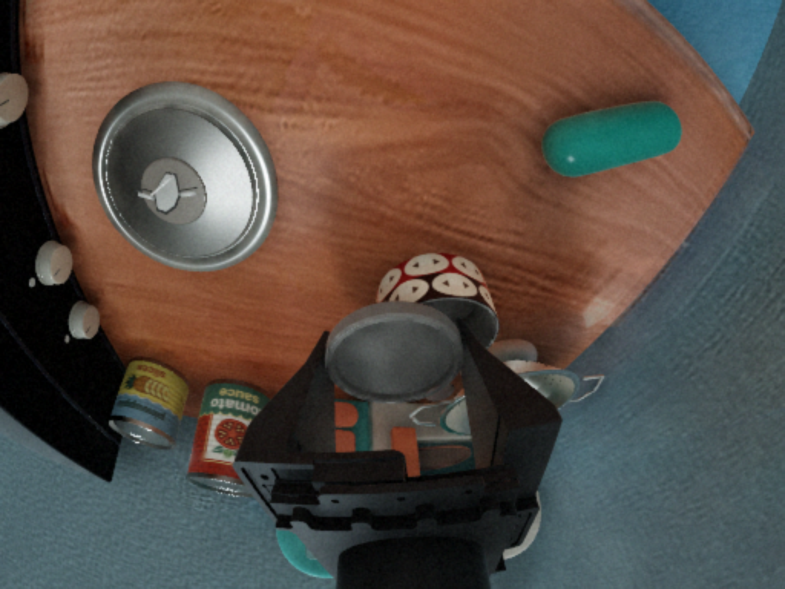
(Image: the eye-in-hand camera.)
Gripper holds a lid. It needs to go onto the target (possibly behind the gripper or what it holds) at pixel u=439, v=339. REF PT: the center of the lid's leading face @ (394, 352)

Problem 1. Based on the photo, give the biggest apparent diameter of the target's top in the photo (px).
123

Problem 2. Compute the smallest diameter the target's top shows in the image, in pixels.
71

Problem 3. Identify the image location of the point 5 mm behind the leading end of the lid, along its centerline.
(394, 359)

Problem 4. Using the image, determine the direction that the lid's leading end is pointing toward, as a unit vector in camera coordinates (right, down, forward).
[-0.05, -0.63, 0.78]

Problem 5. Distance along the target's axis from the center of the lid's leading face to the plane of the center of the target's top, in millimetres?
6 mm

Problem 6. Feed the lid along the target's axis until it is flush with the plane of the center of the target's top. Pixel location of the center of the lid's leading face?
(393, 342)

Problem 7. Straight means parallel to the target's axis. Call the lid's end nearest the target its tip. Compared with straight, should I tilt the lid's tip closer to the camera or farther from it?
Closer to the camera.
